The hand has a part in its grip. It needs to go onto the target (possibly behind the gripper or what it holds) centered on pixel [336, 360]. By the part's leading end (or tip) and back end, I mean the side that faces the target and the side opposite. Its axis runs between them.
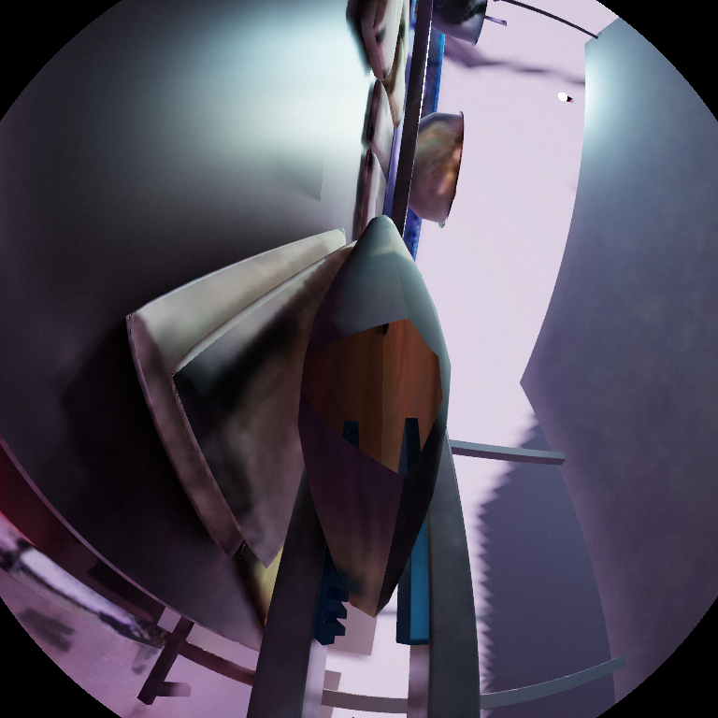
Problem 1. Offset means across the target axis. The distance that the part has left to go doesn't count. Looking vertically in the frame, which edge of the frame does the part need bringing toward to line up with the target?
The bottom edge

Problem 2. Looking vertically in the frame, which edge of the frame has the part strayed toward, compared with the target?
The top edge

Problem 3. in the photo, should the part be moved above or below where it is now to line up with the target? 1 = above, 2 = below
2

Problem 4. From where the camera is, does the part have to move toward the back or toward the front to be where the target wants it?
back

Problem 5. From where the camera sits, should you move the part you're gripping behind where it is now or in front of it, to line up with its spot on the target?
Behind

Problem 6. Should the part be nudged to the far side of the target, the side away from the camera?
Yes

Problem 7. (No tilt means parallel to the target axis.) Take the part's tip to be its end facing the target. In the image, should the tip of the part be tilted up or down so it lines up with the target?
up

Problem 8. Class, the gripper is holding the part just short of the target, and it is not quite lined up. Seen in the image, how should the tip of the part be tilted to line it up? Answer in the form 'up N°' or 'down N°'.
up 9°
